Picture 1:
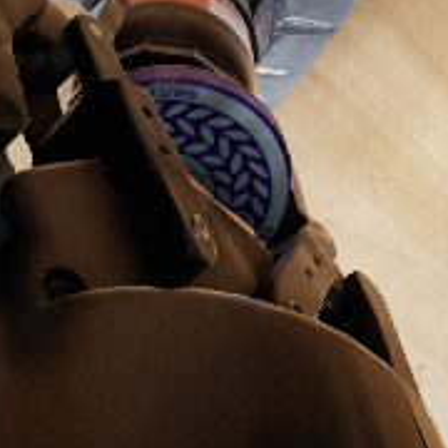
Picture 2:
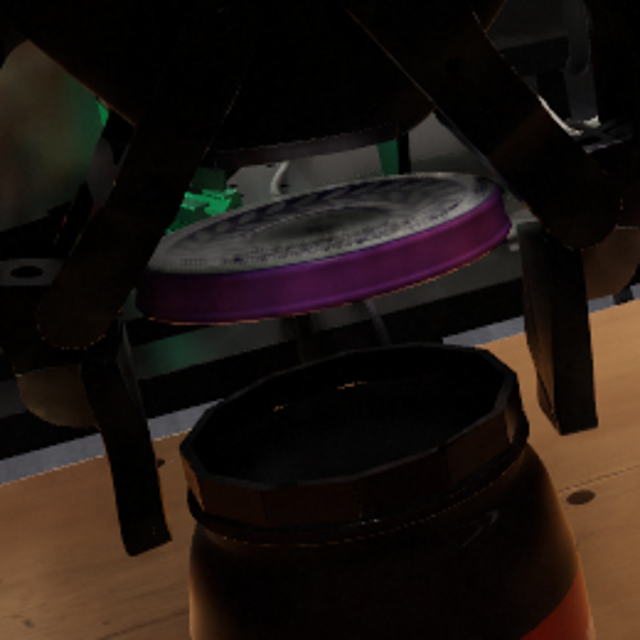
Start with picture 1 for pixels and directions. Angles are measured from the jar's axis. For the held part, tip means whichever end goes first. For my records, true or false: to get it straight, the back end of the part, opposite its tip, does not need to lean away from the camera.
False
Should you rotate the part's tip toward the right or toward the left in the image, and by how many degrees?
Toward the right, 3.5°
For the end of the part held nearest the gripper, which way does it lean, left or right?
right
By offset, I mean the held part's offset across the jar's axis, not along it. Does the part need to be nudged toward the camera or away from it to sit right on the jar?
Away from it
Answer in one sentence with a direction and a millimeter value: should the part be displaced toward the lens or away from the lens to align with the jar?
It should be displaced 3.0 mm away from the lens.
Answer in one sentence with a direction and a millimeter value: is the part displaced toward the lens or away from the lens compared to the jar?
It is displaced 3.0 mm toward the lens.
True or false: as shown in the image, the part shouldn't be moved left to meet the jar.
False
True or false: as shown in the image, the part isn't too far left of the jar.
True
